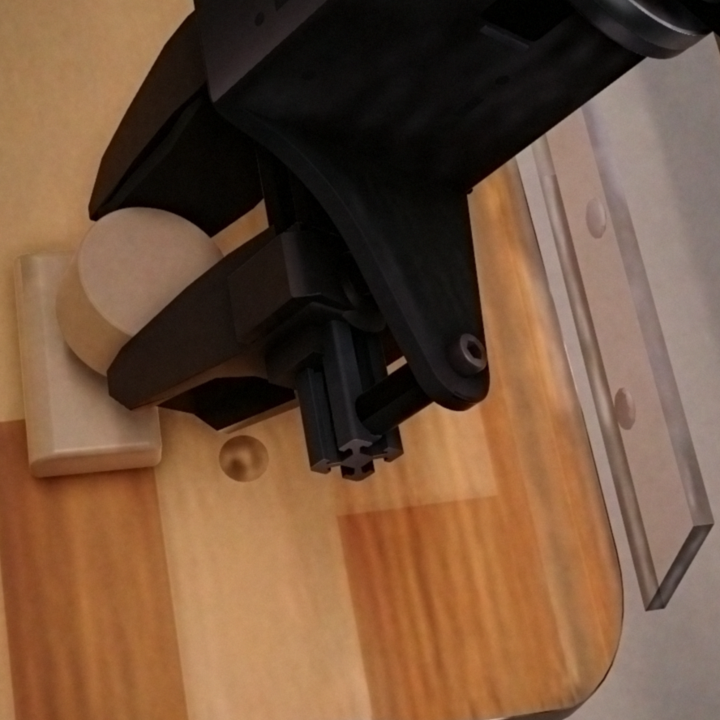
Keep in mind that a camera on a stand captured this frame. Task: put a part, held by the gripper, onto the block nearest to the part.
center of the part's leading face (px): (131, 317)
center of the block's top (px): (89, 346)
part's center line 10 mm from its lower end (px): (149, 287)
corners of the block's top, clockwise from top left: (20, 250), (137, 241), (161, 446), (38, 458)
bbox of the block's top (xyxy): [20, 241, 161, 458]
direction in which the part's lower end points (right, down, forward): [-0.40, 0.50, 0.77]
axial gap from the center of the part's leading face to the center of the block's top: 10.2 mm
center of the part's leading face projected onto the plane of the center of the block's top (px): (131, 342)
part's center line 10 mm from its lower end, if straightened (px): (131, 291)
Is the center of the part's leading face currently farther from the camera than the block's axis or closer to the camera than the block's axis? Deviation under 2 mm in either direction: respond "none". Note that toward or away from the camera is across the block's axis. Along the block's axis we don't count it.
none
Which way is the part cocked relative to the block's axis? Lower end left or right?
left
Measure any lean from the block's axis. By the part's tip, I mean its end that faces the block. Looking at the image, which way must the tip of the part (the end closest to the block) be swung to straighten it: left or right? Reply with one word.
right
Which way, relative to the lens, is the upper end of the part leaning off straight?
Away from the lens
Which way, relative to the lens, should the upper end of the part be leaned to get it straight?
Toward the lens
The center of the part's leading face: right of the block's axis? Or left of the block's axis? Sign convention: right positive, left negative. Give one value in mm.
7.3
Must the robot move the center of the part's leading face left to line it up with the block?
yes
